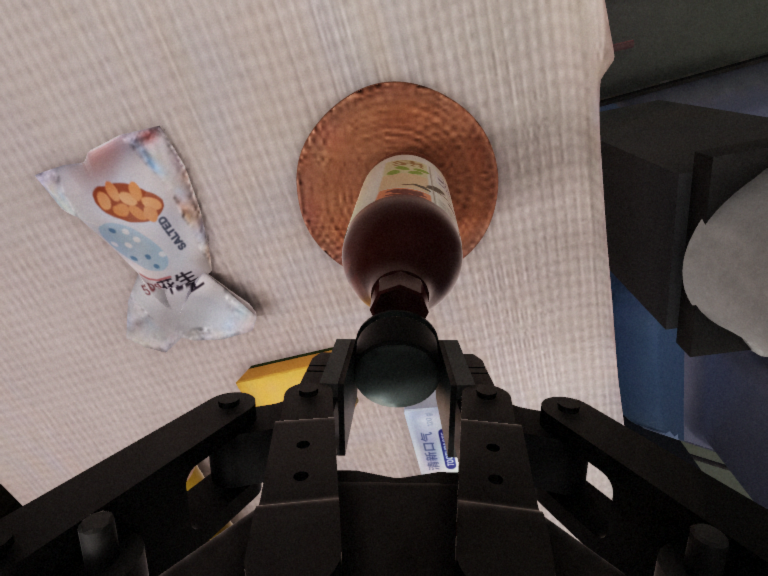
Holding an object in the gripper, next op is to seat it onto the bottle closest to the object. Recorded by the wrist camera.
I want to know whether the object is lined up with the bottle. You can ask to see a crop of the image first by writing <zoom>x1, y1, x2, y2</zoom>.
<zoom>320, 280, 450, 410</zoom>
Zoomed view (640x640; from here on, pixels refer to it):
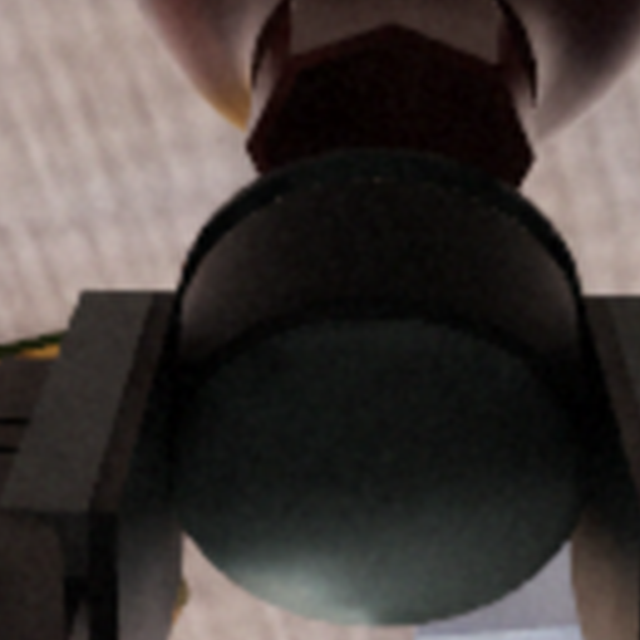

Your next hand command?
Swing the object's back end 5° closer to the camera, pivoting on its leading end. Then push it straight on.
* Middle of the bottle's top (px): (389, 152)
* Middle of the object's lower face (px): (379, 314)
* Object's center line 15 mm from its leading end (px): (377, 455)
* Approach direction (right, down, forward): [0.06, -0.45, 0.89]
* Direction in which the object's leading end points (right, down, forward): [0.03, -0.53, 0.85]
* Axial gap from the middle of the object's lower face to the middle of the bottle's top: 23.5 mm
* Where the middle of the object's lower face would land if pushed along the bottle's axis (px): (387, 154)
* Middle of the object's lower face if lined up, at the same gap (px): (381, 312)
